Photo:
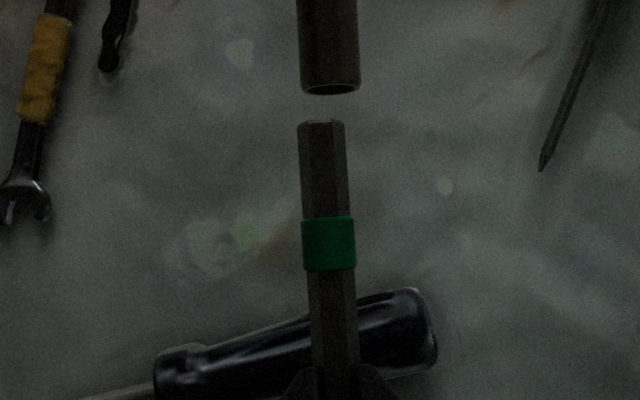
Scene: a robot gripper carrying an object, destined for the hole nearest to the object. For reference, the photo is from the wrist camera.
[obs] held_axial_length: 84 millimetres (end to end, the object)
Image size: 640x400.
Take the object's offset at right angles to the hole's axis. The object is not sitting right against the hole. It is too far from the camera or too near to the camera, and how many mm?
Too near to the camera, by 5 mm.
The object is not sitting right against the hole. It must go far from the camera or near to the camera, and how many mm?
Far from the camera, by 5 mm.
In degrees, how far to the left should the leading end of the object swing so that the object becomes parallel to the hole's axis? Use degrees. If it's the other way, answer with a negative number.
-1
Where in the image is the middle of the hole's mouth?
x=331, y=89
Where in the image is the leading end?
x=320, y=122
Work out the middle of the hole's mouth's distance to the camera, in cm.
12.0 cm
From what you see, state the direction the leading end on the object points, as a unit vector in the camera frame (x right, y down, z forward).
[-0.07, -1.00, 0.03]
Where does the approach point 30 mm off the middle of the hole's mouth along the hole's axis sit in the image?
x=339, y=237
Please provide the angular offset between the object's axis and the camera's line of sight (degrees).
80
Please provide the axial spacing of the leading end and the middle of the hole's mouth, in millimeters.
7
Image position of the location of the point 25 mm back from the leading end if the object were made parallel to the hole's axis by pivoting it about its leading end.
x=327, y=251
